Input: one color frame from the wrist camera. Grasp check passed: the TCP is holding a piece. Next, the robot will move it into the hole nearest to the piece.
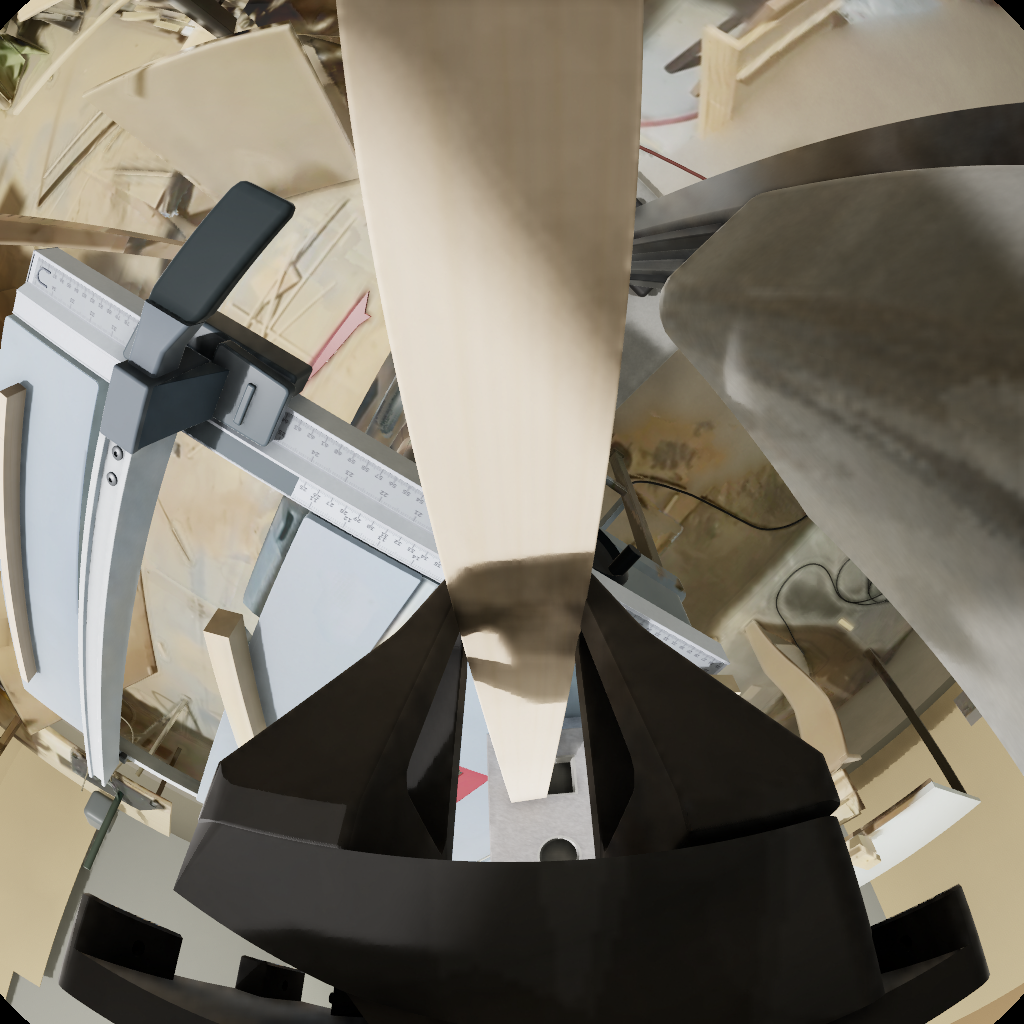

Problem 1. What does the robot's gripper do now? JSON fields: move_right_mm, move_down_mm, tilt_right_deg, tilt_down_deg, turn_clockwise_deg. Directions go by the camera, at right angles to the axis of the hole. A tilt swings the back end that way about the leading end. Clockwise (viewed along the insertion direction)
{"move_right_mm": 19.9, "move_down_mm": -6.3, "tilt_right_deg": -1, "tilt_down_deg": 1, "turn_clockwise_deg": 6}
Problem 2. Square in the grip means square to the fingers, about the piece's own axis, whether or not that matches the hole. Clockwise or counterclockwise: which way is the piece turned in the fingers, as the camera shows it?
counterclockwise
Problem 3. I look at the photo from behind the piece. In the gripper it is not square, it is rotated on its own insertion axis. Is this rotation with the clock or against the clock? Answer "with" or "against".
against
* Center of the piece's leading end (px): (526, 784)
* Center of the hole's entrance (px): (553, 776)
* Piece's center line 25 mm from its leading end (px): (526, 779)
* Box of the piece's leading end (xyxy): [506, 767, 546, 802]
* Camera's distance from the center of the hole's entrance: 37.3 cm
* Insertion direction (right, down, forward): [0.05, 0.65, 0.76]
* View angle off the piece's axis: 9.1°
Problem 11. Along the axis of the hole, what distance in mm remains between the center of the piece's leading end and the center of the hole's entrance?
Can't tell exactly when looking along the axis: roughly 0 to 33 mm. A look from the side would settle it.
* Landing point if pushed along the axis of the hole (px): (526, 784)
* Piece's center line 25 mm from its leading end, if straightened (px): (525, 780)
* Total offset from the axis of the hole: 20.9 mm
